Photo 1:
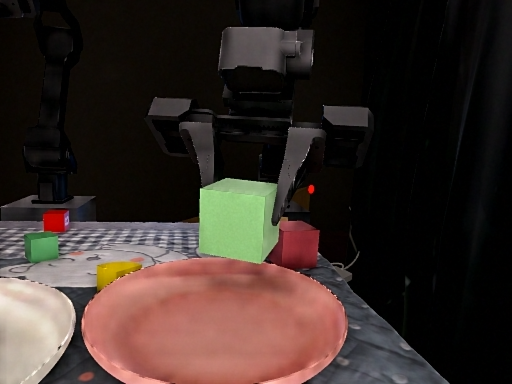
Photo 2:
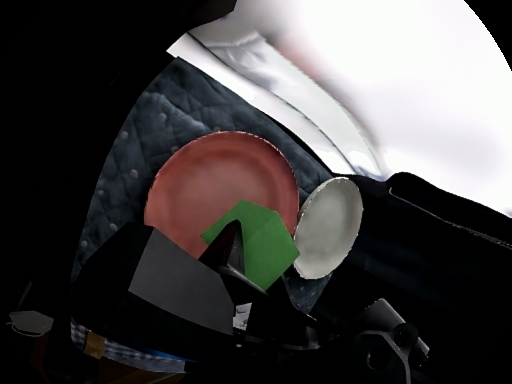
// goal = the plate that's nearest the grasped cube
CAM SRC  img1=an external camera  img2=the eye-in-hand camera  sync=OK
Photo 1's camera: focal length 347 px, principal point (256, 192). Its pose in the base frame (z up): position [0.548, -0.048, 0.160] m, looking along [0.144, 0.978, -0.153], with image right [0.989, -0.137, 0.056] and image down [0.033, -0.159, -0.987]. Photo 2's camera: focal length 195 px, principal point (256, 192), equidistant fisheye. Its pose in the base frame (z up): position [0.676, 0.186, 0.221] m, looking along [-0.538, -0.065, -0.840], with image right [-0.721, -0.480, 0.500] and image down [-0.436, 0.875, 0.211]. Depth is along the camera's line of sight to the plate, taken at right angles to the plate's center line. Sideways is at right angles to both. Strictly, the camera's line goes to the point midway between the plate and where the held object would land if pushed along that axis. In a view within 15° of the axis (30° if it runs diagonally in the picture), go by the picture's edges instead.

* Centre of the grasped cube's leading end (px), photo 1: (240, 246)
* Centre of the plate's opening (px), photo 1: (220, 299)
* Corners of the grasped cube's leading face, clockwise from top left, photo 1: (198, 252), (224, 232), (278, 241), (261, 264)
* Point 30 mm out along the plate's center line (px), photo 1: (221, 263)
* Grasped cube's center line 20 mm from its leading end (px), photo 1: (241, 223)
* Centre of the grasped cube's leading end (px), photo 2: (236, 235)
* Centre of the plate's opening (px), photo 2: (233, 220)
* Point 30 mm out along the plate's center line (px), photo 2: (245, 230)
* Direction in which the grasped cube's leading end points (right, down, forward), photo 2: [-0.54, -0.16, 0.83]
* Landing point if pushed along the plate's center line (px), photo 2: (220, 220)
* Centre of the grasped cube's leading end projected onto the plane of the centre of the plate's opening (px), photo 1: (238, 296)

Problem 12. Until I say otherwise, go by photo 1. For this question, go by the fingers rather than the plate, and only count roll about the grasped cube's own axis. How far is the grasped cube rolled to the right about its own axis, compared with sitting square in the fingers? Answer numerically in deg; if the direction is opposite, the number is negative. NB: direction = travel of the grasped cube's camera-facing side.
-8.8

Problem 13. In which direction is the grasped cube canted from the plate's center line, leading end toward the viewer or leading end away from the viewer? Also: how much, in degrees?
3.9° away

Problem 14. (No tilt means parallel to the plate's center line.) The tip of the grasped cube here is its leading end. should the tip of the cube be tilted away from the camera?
no

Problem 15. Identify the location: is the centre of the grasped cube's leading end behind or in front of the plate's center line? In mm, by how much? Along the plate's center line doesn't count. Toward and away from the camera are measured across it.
7.8 mm behind

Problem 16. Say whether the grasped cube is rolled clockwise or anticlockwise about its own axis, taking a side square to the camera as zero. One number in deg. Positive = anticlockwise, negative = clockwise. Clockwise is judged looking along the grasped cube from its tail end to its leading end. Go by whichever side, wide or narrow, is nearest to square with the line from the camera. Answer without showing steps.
-19.3

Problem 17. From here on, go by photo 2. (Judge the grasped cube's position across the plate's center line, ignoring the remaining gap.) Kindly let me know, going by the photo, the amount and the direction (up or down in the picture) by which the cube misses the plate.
Down, 10.3 mm

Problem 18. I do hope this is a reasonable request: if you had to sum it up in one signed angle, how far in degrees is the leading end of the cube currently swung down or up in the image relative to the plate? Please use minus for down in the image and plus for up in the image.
-3.9°

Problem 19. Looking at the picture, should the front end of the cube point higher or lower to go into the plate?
higher
